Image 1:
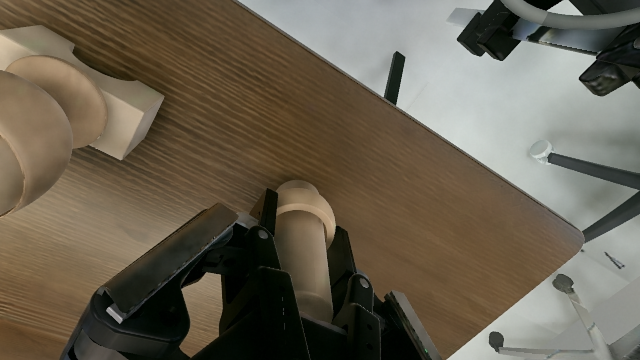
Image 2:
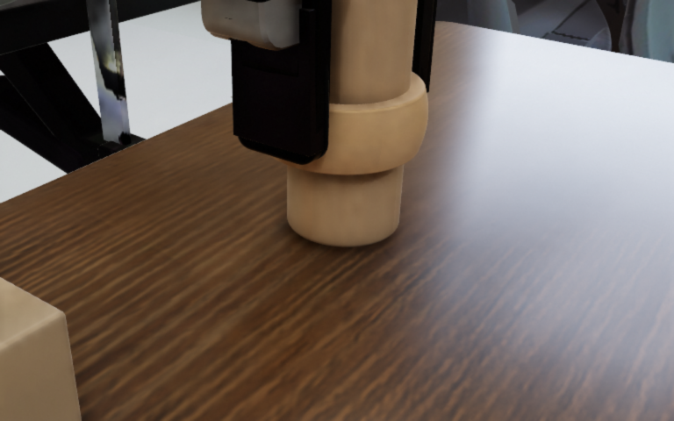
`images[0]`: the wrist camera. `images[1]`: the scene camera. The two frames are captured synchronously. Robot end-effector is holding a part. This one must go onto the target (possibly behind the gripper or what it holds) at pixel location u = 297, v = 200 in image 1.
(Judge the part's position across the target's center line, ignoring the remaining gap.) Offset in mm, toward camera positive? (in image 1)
1.9 mm
